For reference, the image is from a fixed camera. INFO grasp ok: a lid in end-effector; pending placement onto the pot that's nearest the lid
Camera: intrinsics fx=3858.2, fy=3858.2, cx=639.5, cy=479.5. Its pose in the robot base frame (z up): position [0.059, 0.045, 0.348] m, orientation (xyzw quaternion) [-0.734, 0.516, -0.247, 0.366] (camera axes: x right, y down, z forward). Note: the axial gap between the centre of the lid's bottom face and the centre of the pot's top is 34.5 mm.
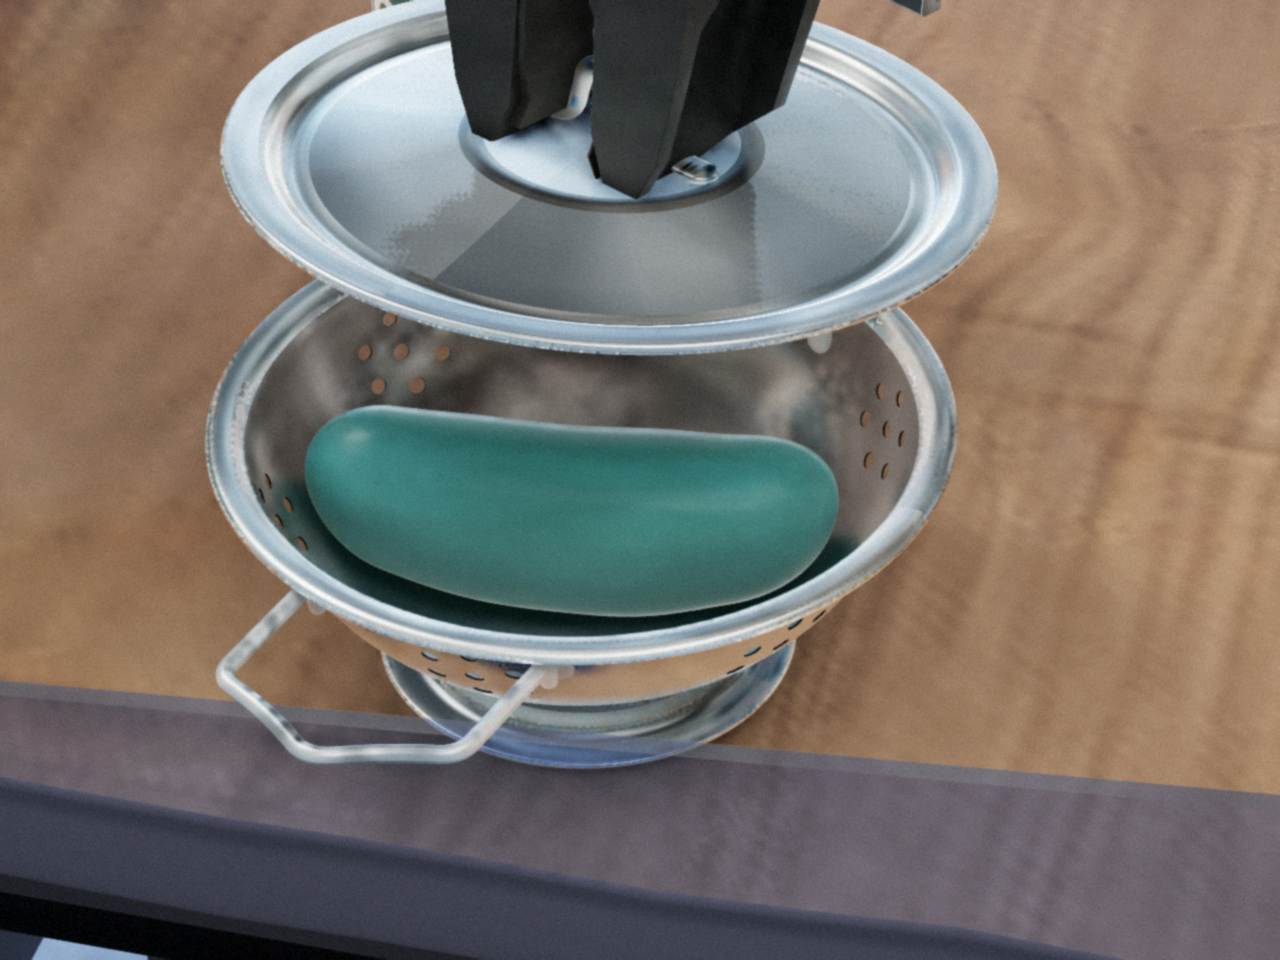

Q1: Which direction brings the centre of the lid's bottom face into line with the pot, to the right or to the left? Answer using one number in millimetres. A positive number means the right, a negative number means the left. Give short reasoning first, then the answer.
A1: Lower end at (610, 168), pot at (581, 412)
Gap along the axis ≈ 34.5 mm
Pushed straight on, it lands at (615, 383)
Its miss has a component of 34.1 px to the right
Scale that way ≈ 7.41 px/mm
Offset = 34.1 / 7.41 = 4.6 mm
Answer: -4.6
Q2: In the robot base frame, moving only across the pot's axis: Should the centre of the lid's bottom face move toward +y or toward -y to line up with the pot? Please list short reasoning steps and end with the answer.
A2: Move to the right ≈ -4.6 mm, along [0.37, -0.93, 0.00]
Move further from the camera ≈ -6.5 mm, along [0.93, 0.37, 0.00]
y: -4.6 × -0.93 + -6.5 × 0.37 = 1.9 mm
Answer: +y
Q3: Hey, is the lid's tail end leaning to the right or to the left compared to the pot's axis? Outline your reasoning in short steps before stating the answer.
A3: Lower end at (610, 168)
10 mm back along its center line: (614, 100)
If it were straight, that would be at (608, 103)
The difference has a component of 5.5 px to the right
At about 7.77 px/mm, that's 5.5 / 7.77 = 0.7 mm
Its tail end leans asin(0.7 / 10) = 4° that way, so its lower end points to the left
Answer: right
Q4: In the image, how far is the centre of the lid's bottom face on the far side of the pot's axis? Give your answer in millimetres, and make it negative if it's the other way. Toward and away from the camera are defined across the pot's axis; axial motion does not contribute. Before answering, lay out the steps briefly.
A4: Lower end at (610, 168), pot at (581, 412)
Gap along the axis ≈ 34.5 mm
Pushed straight on, it lands at (615, 383)
Its miss has a component of 28.6 px further from the camera
Scale that way ≈ 4.4 px/mm
Offset = 28.6 / 4.4 = 6.5 mm
Answer: 6.5
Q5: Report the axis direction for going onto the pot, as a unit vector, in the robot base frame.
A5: [0.00, 0.00, -1.00]
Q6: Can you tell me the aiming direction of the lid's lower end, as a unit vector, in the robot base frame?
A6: [-0.11, 0.03, -0.99]
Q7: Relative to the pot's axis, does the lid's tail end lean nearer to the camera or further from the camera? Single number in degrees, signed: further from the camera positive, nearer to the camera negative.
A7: 5
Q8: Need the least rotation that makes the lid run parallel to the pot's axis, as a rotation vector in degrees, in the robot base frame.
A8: [-2, -6, 0]
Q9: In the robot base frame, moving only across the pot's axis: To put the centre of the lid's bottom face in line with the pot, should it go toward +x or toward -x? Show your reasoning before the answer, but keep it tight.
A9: Move to the right ≈ -4.6 mm, along [0.37, -0.93, 0.00]
Move further from the camera ≈ -6.5 mm, along [0.93, 0.37, 0.00]
x: -4.6 × 0.37 + -6.5 × 0.93 = -7.7 mm
Answer: -x
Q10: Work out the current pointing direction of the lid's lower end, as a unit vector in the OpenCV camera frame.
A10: [-0.05, 0.84, 0.53]
